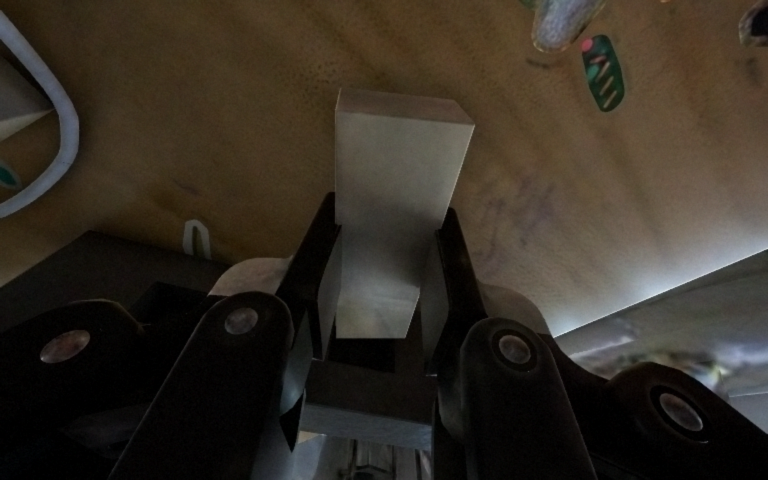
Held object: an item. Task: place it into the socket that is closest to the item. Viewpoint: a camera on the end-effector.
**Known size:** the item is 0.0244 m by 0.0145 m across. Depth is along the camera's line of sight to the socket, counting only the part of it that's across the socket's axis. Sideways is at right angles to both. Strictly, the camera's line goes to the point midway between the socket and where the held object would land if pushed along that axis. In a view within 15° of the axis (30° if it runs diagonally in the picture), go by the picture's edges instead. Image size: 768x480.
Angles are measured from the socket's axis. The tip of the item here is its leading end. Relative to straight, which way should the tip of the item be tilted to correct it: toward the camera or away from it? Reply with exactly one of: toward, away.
toward
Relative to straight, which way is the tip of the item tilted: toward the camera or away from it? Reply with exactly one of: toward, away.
away
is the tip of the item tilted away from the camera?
yes
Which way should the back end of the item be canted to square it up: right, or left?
It should be canted right.
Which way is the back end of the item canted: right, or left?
It's canted left.
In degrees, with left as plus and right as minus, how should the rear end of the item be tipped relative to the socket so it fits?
-10°
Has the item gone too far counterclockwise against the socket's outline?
Yes
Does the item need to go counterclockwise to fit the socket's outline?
No
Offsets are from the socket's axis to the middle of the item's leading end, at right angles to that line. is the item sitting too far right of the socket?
no
